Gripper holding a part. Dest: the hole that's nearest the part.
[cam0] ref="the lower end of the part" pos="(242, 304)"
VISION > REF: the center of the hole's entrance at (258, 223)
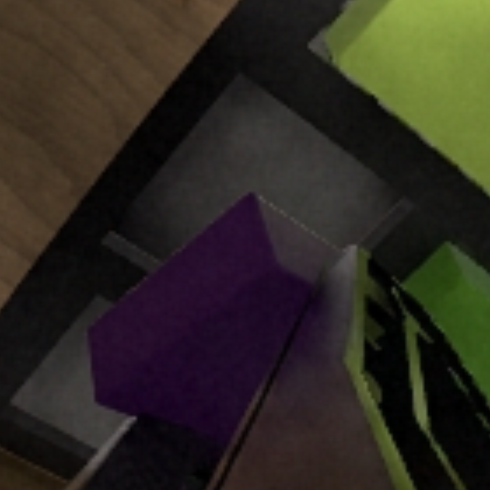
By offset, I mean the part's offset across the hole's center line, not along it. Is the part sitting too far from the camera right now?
Yes
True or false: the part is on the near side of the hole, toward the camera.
False
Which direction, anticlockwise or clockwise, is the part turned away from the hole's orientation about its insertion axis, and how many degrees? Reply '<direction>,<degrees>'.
clockwise,6.6
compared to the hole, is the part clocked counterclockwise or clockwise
clockwise
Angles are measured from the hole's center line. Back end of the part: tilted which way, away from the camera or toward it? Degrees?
Away from the camera, 16.0°
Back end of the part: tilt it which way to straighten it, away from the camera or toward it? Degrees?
Toward the camera, 16.0°
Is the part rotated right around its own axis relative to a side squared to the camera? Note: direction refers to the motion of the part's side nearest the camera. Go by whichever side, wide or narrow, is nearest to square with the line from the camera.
no
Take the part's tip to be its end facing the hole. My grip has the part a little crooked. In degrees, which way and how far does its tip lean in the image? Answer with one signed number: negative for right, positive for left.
8.8°
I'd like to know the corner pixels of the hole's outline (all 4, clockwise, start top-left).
(239, 70), (416, 205), (272, 348), (99, 242)
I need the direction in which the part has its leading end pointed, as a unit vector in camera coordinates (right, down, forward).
[-0.21, -0.71, 0.68]
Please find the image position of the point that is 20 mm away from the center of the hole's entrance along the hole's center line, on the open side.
(268, 315)
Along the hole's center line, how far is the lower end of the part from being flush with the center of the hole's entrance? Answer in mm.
12.0 mm
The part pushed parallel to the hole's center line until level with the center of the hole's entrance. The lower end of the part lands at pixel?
(239, 252)
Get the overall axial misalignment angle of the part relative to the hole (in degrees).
18.2°
